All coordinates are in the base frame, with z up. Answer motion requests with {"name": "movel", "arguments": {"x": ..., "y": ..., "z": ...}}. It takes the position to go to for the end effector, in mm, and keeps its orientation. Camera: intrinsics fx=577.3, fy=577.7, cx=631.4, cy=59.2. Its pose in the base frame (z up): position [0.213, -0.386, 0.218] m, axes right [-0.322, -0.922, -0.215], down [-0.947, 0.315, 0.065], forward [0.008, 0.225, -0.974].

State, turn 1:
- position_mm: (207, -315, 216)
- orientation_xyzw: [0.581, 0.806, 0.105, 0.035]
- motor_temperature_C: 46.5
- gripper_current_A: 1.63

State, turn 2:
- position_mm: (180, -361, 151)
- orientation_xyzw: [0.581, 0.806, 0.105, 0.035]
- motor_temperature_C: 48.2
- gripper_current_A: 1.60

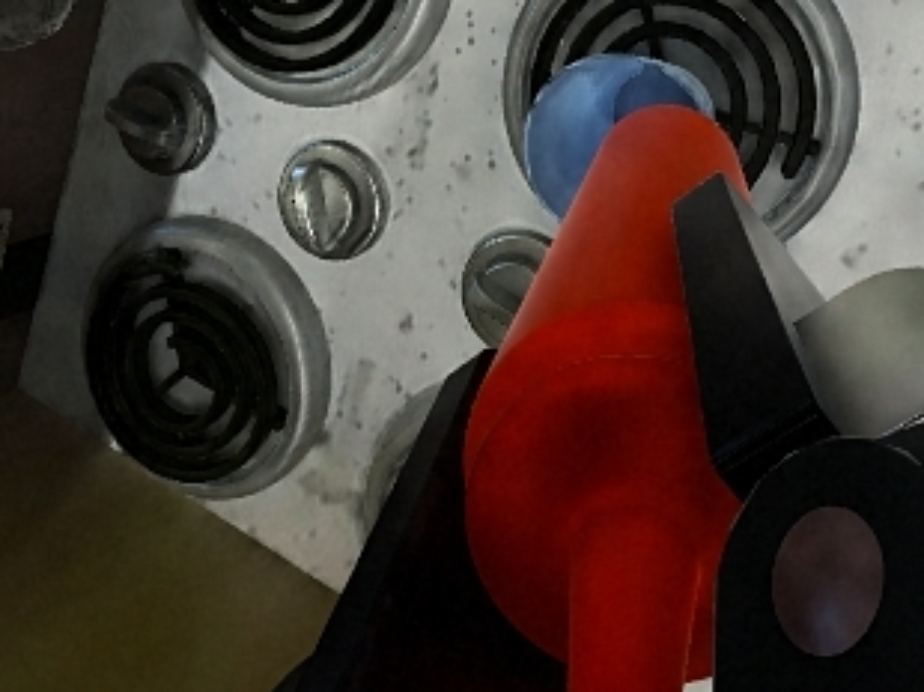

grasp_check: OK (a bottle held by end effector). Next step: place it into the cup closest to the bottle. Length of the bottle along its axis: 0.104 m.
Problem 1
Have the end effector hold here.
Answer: {"name": "movel", "arguments": {"x": 180, "y": -361, "z": 151}}
